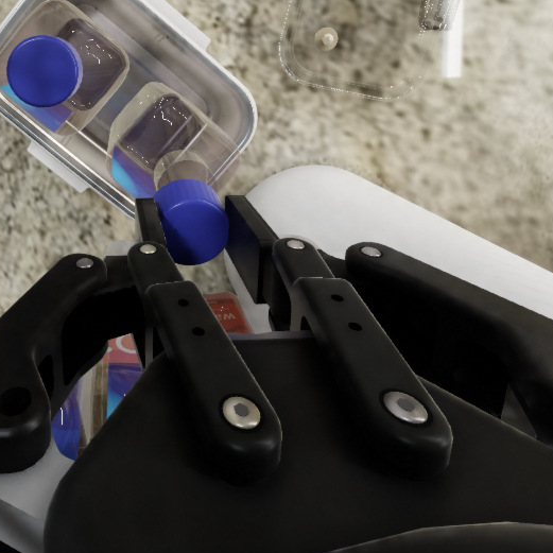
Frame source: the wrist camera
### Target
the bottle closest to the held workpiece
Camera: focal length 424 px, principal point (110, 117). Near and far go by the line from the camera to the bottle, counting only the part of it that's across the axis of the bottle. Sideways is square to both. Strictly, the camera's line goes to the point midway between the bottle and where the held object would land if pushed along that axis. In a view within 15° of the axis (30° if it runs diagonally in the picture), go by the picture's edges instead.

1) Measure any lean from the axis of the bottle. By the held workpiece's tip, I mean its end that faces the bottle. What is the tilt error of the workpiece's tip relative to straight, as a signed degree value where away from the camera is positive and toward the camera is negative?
-10°

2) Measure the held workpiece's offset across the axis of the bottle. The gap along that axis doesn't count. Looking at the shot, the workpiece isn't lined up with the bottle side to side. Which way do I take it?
Right

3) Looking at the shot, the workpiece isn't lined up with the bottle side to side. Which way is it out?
Left

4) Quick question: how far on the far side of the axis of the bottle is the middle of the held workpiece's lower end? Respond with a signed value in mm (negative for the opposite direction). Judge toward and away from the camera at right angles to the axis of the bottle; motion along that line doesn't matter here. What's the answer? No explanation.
+7.0

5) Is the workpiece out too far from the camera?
Yes
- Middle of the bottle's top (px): (187, 189)
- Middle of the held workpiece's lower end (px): (184, 212)
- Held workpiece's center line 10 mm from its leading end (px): (189, 225)
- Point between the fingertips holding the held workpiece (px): (189, 220)
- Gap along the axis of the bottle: 4.6 mm
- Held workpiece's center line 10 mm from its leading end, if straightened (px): (188, 221)
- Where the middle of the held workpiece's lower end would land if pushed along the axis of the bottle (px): (183, 208)
